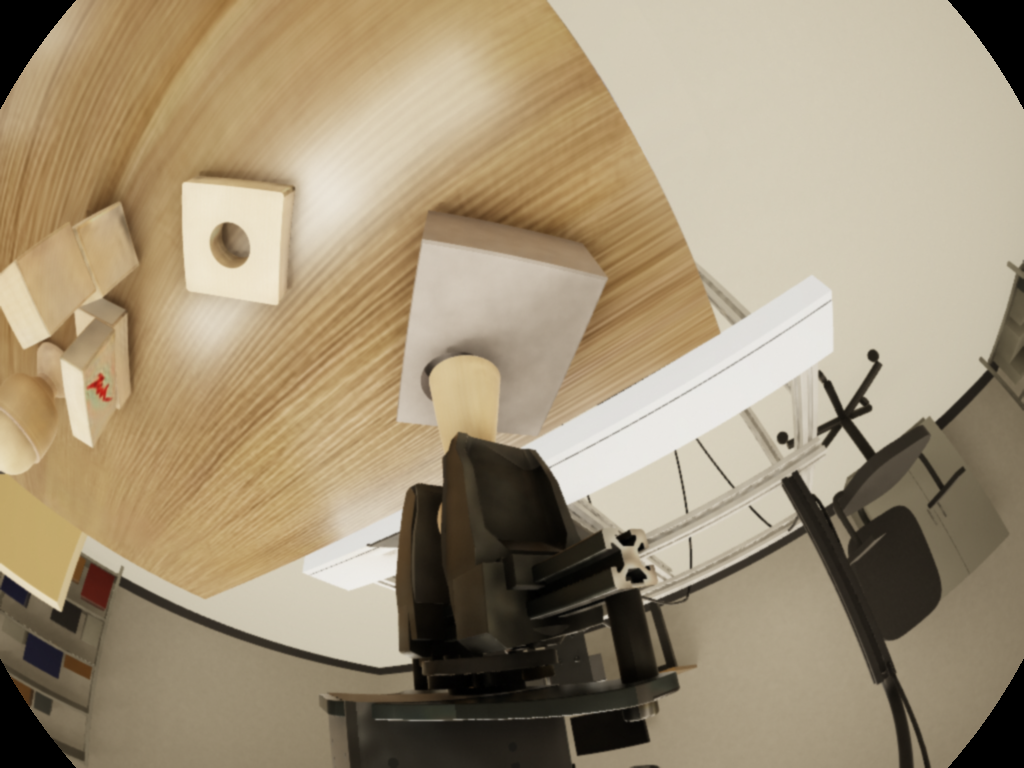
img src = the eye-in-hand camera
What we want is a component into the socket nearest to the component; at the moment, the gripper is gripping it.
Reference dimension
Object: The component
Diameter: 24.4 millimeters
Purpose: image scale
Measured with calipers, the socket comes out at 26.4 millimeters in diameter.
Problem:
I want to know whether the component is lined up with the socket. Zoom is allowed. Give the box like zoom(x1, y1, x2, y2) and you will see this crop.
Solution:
zoom(400, 310, 560, 470)
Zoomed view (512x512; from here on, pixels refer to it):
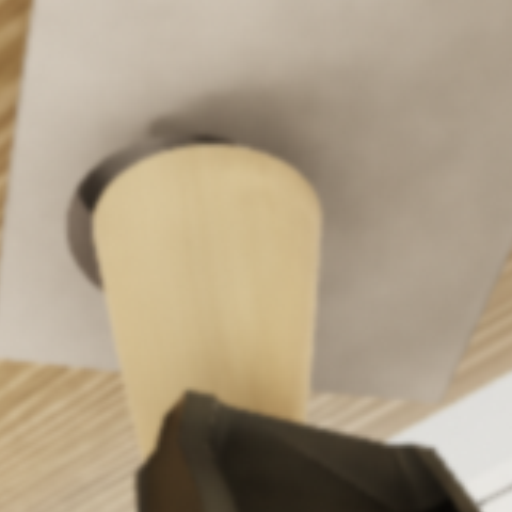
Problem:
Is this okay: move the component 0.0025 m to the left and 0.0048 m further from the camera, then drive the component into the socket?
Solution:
Not yet. Swing the component's back end 8.8° nearer to the camera, pivoting on its leading end. Then make that move, and guide it straight in.
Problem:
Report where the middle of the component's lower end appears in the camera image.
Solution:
[207, 223]
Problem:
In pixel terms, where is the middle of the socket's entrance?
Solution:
[184, 230]
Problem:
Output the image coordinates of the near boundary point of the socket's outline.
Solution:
[179, 134]
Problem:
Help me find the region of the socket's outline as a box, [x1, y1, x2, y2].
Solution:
[66, 134, 301, 314]
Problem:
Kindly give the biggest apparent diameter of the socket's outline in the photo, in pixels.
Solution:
235
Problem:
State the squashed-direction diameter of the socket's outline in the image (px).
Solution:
180
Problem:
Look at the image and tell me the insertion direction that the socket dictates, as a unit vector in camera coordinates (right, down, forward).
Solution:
[-0.12, -0.65, 0.75]
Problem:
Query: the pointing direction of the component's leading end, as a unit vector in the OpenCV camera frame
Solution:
[-0.12, -0.76, 0.64]
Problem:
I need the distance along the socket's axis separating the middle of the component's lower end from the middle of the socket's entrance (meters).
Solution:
0.0047
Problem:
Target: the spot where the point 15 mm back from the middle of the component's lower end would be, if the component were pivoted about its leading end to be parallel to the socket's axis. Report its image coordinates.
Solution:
[212, 322]
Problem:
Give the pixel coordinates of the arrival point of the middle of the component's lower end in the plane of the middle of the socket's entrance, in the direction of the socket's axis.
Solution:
[205, 195]
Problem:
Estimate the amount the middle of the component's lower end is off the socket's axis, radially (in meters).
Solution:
0.0054
